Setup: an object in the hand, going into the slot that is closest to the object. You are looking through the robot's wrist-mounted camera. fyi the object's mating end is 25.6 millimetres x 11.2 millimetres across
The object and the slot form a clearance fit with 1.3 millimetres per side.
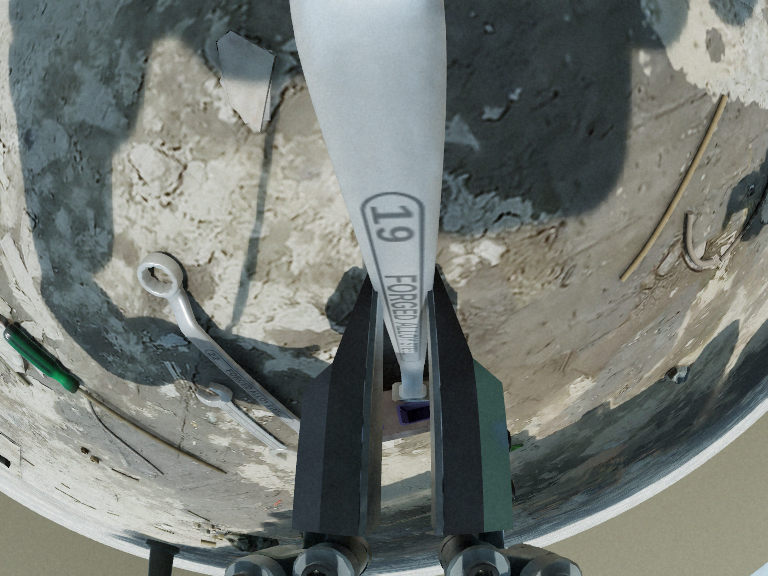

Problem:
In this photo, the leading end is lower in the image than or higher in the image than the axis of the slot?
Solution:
higher

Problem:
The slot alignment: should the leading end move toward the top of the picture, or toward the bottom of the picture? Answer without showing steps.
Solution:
down

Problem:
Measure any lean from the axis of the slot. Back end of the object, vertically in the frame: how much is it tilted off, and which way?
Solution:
5.5°, down

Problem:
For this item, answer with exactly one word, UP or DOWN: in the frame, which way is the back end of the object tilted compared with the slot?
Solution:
DOWN

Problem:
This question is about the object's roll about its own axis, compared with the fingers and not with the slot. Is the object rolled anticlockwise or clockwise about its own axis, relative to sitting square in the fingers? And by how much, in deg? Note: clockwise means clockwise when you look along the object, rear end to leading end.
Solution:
clockwise, 0.9°

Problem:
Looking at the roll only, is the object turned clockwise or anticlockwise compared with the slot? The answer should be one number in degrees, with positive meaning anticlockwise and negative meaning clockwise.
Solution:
-13.4

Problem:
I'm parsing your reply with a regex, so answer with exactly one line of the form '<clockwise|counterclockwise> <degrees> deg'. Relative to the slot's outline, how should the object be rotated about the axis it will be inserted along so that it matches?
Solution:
counterclockwise 13.4 deg

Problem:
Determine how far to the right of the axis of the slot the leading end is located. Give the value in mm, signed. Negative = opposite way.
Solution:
-1.1

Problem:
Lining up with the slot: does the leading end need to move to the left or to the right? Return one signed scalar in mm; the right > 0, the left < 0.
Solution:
1.1

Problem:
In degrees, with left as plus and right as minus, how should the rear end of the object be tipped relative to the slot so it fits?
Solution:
+8.7°

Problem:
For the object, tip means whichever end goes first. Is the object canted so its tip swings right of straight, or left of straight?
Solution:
Left
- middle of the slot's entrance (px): (419, 410)
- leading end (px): (413, 393)
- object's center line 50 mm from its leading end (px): (412, 385)
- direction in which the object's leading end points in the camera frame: [0.09, 0.38, 0.92]

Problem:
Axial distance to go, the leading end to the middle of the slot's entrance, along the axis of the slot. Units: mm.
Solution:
Unclear when looking along the axis: roughly 17 to 43 mm. A look from the side would settle it.
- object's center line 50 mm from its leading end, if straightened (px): (397, 377)
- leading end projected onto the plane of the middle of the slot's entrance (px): (418, 398)
